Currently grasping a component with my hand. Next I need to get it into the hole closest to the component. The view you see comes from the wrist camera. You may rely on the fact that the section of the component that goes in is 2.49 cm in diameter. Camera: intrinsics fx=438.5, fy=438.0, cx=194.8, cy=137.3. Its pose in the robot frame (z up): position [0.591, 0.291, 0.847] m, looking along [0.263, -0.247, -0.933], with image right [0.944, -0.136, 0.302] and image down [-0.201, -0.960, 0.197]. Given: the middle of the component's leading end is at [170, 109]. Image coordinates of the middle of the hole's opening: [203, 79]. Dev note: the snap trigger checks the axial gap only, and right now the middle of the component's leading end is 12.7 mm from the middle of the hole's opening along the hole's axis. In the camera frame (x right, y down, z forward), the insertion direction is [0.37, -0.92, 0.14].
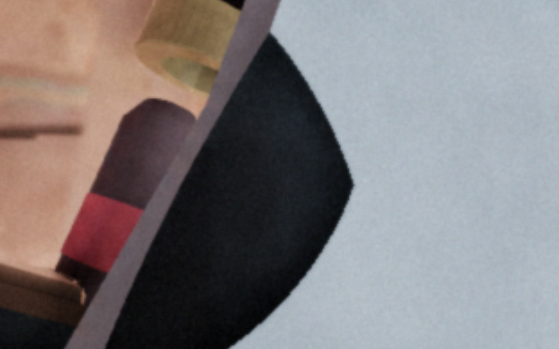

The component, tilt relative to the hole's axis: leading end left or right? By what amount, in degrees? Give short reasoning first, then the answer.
Leading end at [170, 109]
30 mm back along its center line: [133, 208]
If it were straight, that would be at [129, 206]
The difference has a component of 4.1 px right
At about 3.6 px/mm, that's 4.1 / 3.6 = 1.1 mm
Its tail end leans asin(1.1 / 30) = 2° that way, so its leading end points left
So: Left, 2 degrees
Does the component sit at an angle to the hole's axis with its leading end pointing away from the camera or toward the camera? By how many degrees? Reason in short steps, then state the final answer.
If it were straight, the component would be seen about 80° from end-on
It's seen about 75° from end-on
Its tail end leans 80 - 75 = 5° toward the camera, so its leading end points away from the camera
So: Away, 5 degrees
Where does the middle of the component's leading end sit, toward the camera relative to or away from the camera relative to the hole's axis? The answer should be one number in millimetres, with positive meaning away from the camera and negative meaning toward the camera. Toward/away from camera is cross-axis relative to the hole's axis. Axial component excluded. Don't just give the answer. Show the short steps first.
Leading end at [170, 109], hole at [203, 79]
Gap along the axis ≈ 12.7 mm
Pushed straight in, it lands at [186, 70]
Its miss has a component of 1.7 px toward the camera
Scale that way ≈ 0.91 px/mm
Offset = 1.7 / 0.91 = 1.9 mm
So: -1.9
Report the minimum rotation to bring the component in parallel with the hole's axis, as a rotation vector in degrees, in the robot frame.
[5, -3, 0]
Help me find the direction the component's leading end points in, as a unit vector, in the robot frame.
[0.55, 0.78, -0.30]
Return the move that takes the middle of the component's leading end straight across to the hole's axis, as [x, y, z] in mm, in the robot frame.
[4.7, -3.4, -0.1]
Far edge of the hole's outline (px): [197, 89]
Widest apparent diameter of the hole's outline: 95 px
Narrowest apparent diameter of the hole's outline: 25 px
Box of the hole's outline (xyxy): [159, 56, 246, 99]
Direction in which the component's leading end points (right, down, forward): [0.32, -0.92, 0.23]
